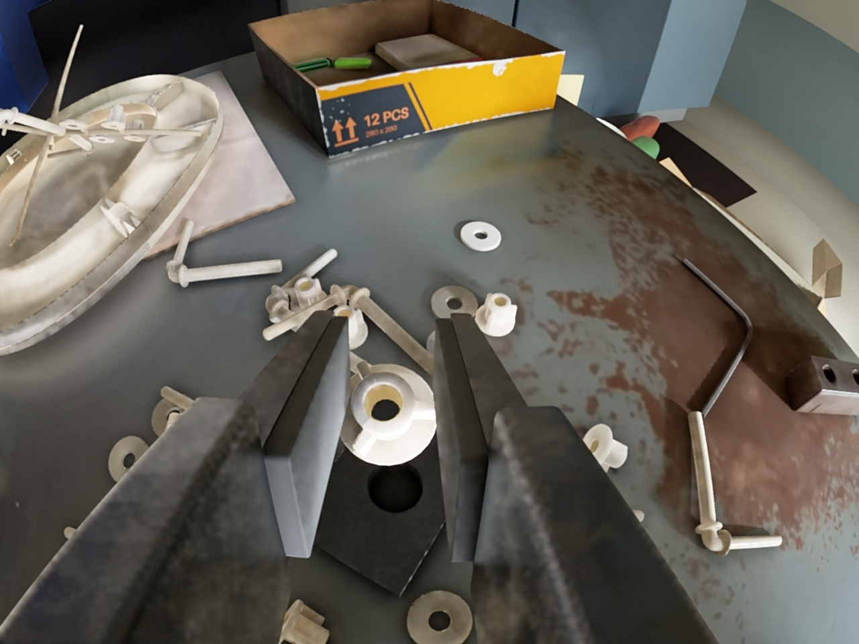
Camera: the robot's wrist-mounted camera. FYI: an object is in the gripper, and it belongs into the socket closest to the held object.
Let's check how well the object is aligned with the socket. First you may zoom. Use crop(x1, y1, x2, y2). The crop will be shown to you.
crop(220, 300, 560, 640)
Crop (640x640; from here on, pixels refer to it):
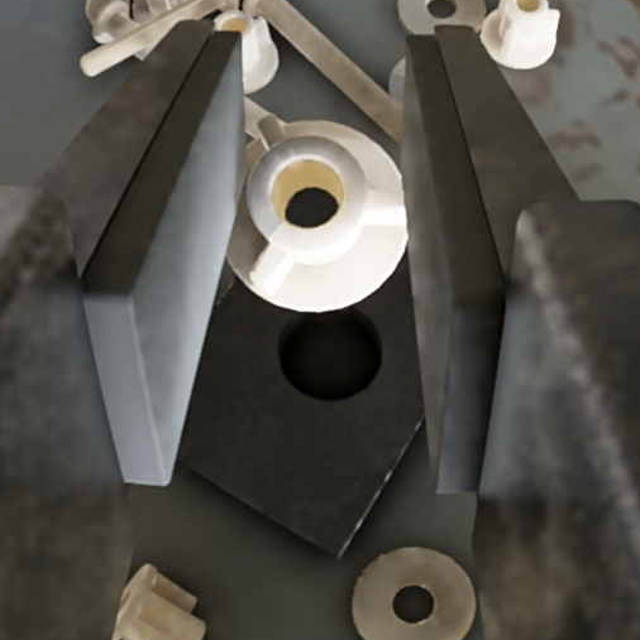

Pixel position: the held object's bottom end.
(313, 216)

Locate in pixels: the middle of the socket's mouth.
(329, 350)

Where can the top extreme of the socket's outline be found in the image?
(331, 301)

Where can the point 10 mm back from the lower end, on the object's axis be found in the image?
(310, 204)

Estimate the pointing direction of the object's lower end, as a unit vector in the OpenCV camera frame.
[-0.07, 0.34, 0.94]

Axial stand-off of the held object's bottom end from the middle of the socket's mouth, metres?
Unclear when looking along the axis: roughly 0.0830 to 0.1030 m. A side view would help.

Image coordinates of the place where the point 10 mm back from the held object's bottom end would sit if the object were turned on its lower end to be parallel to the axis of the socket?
(309, 180)

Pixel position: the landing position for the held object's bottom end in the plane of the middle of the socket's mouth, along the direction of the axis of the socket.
(330, 380)

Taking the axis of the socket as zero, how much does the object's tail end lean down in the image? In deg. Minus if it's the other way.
17

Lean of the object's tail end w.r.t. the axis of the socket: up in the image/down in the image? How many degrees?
17° down

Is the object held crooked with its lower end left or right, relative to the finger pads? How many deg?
1° left

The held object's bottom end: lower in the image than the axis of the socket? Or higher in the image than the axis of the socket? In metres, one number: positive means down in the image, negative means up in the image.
0.0076

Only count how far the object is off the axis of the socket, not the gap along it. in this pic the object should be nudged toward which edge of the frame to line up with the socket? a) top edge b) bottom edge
a
